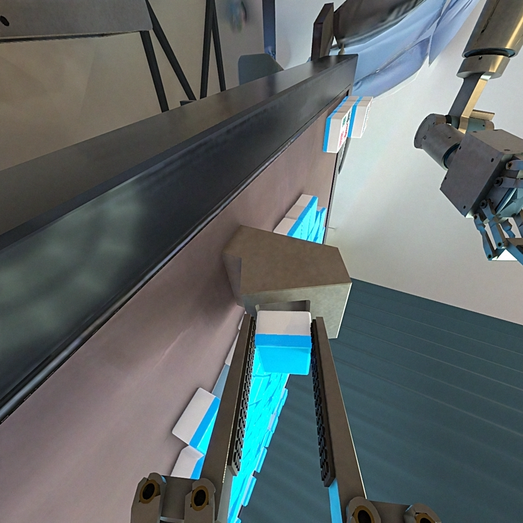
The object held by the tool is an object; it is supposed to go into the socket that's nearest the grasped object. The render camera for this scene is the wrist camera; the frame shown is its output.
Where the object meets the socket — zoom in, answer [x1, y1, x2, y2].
[230, 270, 330, 370]
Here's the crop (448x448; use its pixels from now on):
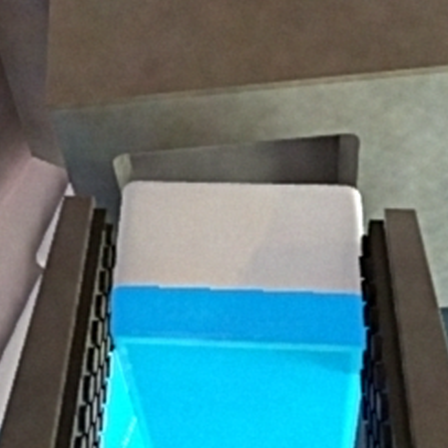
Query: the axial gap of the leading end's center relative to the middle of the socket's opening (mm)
2.8 mm
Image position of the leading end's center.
[244, 261]
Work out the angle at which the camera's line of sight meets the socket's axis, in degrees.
61°
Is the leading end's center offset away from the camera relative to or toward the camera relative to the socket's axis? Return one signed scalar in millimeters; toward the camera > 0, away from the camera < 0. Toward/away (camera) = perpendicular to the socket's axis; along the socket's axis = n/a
-5.7
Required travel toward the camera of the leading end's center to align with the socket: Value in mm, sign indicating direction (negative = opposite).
5.7
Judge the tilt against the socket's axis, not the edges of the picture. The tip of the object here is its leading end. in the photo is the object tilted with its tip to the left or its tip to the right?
right
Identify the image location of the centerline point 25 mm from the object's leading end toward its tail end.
[241, 410]
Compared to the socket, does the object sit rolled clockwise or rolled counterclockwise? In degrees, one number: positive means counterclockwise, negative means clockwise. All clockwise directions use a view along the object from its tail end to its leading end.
-1
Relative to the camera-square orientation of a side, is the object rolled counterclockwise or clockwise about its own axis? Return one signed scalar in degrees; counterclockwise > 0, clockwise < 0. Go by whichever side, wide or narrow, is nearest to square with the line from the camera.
2
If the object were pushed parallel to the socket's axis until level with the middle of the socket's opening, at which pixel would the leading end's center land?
[242, 246]
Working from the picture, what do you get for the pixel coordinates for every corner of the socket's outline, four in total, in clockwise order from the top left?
[111, 155], [360, 131], [350, 291], [150, 307]
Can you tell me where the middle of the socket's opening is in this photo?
[243, 230]
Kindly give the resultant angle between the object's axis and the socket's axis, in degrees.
7°
